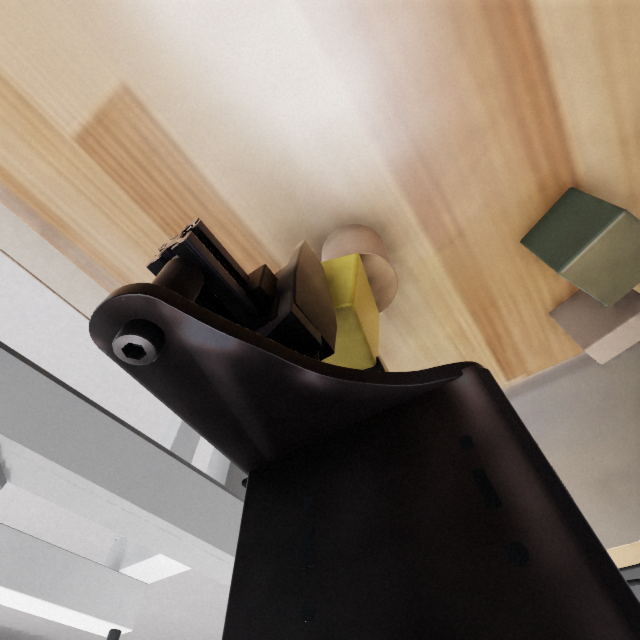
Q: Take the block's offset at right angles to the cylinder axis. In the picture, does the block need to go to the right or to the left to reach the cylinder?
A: It needs to go to the right.
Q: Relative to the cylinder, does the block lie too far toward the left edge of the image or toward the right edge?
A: It lies too far toward the left edge.
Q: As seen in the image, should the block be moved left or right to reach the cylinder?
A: Right
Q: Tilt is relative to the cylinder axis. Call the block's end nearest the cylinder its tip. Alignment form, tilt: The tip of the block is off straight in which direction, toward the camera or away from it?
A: The tip is off straight by 4° toward the camera.
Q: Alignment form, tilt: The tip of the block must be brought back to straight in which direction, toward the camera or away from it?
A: The tip must be brought back 4° away from the camera.
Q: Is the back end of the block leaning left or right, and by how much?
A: Left, 10°
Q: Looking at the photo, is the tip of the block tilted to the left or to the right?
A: To the right.
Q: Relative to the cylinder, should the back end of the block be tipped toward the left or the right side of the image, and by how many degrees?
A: Toward the right side, 10 degrees
